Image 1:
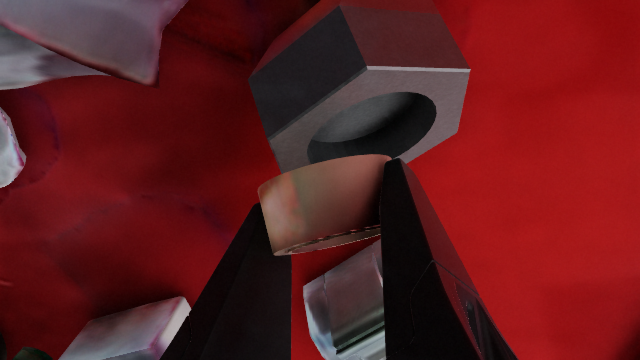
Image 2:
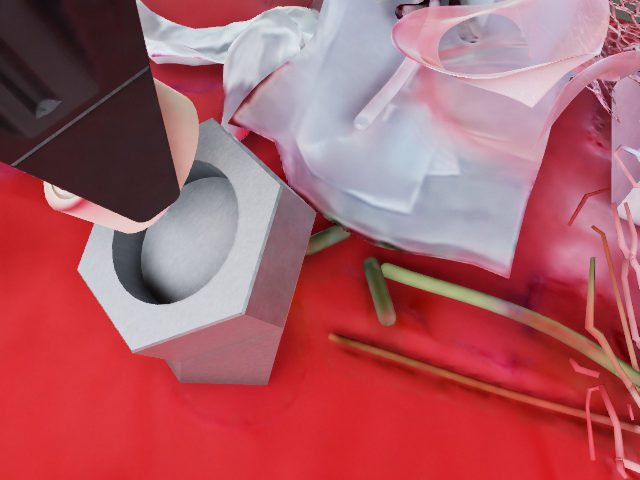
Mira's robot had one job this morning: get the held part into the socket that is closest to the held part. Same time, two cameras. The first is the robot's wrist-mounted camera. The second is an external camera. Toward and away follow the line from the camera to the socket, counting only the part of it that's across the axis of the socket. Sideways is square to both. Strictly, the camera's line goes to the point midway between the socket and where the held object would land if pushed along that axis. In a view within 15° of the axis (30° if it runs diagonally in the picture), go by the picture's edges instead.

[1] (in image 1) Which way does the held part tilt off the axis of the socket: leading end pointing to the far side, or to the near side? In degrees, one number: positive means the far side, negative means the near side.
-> -13.1

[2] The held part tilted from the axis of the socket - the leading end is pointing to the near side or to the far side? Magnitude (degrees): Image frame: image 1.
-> 13.1° to the near side

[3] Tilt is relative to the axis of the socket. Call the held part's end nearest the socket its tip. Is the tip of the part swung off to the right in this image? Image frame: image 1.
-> Yes.

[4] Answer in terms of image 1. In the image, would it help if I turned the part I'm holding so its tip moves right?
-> No

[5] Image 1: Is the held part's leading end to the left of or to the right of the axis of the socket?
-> Left

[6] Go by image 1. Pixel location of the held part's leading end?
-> (324, 174)

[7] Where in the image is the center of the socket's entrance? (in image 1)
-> (372, 136)

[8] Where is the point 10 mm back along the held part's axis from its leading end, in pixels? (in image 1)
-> (334, 210)

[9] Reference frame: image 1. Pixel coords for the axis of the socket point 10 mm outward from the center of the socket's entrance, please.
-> (385, 167)

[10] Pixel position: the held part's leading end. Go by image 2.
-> (152, 163)

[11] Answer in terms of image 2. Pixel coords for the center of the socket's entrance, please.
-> (172, 229)

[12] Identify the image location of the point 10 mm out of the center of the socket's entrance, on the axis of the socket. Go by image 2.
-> (145, 216)

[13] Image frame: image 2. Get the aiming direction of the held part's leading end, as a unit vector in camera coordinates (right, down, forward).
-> [0.61, 0.27, 0.75]

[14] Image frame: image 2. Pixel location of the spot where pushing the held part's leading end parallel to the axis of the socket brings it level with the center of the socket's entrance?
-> (168, 173)

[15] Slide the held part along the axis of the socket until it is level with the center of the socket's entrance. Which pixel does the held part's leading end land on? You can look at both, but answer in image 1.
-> (316, 153)
